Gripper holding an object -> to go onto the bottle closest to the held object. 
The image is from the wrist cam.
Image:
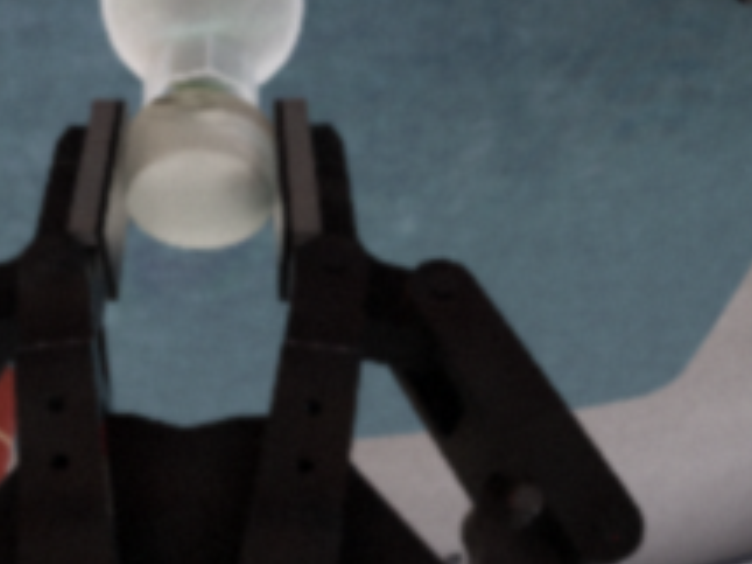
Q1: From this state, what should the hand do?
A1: Shift the object 2 mm farther from the camera. Then push it straight on.
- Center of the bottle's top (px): [202, 113]
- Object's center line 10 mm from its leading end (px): [199, 179]
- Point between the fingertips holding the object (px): [200, 150]
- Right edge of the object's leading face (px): [275, 147]
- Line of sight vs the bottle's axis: 43°
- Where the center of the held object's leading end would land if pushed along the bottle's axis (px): [202, 106]
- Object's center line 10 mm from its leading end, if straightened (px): [200, 178]
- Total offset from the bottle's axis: 2 mm
